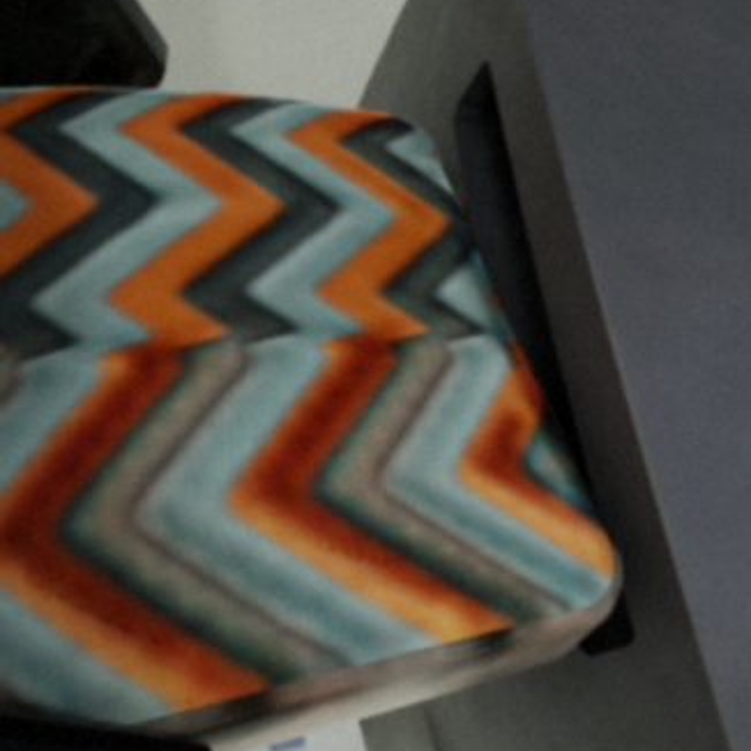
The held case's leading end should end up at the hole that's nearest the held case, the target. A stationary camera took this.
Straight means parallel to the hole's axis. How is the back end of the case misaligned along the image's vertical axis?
Tilted up
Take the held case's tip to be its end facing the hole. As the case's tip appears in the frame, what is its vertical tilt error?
Tip tilted down
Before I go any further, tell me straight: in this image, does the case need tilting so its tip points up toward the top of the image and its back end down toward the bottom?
Yes
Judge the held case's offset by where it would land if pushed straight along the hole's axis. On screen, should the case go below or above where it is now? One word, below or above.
above
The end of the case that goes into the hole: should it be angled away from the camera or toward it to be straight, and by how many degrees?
Toward the camera, 6°
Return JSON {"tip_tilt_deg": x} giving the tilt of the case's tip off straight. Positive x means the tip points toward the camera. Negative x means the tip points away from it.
{"tip_tilt_deg": -6}
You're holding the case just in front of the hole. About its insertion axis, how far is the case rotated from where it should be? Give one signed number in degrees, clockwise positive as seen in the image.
-14°
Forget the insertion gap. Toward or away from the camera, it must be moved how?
Toward the camera
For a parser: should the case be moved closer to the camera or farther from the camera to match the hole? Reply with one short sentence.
It should be moved closer to the camera.
